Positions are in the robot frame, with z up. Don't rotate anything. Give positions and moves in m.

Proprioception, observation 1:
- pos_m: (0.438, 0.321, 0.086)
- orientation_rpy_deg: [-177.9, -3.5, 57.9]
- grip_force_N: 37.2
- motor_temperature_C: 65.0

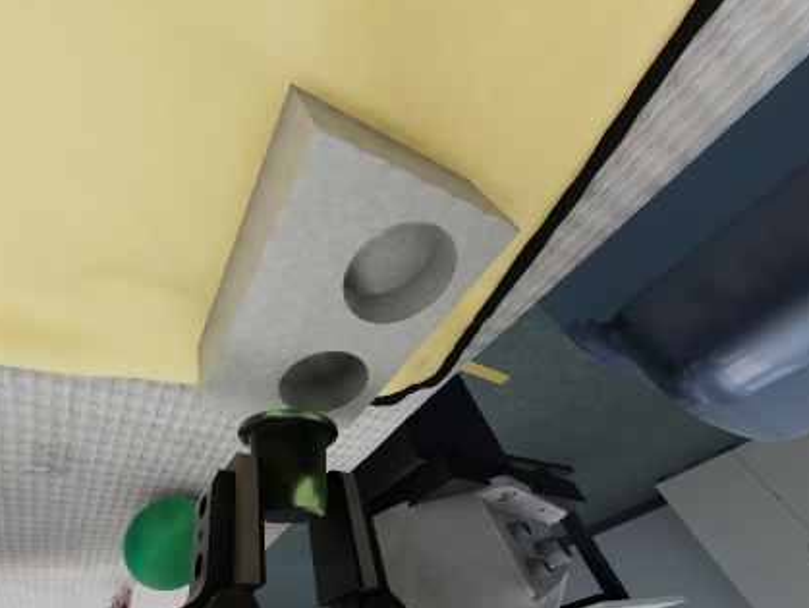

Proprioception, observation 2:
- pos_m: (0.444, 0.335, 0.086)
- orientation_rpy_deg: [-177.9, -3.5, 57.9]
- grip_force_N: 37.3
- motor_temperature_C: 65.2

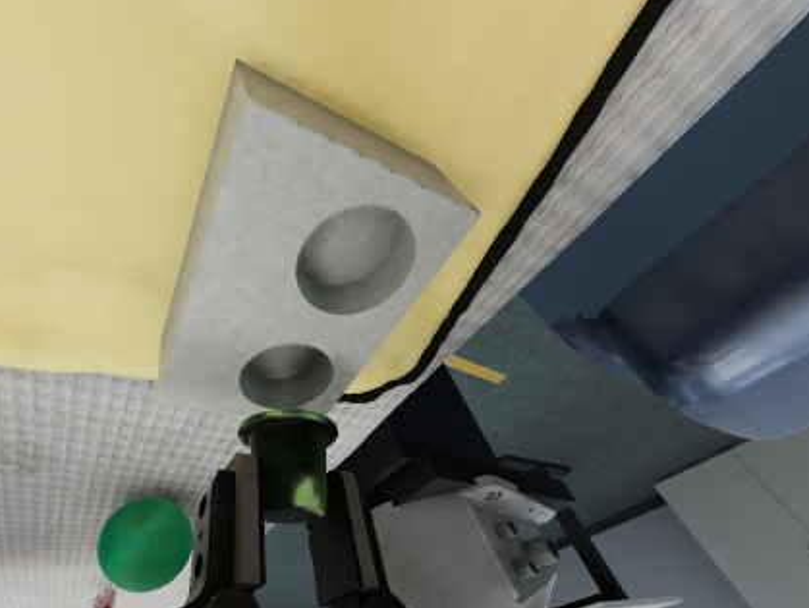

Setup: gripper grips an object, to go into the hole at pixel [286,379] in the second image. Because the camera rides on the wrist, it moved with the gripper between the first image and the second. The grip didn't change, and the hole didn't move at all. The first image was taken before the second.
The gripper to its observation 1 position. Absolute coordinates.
(0.438, 0.321, 0.086)
